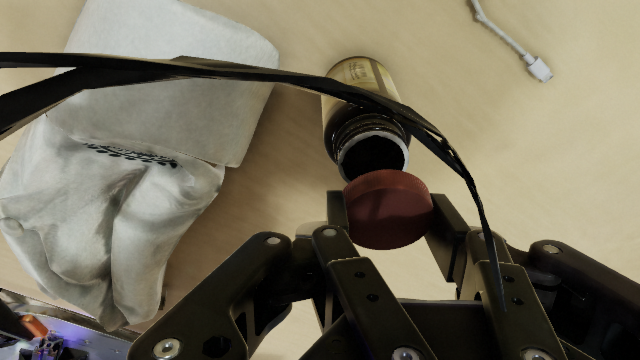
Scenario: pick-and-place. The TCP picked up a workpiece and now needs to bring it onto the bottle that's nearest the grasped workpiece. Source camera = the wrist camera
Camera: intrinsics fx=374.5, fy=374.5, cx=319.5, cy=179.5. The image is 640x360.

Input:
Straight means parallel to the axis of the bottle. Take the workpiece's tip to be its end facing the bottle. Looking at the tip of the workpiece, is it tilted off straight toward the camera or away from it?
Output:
Toward

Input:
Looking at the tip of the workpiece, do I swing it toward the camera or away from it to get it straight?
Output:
Away

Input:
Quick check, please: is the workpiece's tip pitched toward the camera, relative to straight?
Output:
Yes

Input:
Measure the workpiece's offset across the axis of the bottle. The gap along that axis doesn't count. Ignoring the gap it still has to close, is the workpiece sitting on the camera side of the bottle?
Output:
No

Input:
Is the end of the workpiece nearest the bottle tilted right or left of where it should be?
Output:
right

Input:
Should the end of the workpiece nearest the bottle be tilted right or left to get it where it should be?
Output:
left
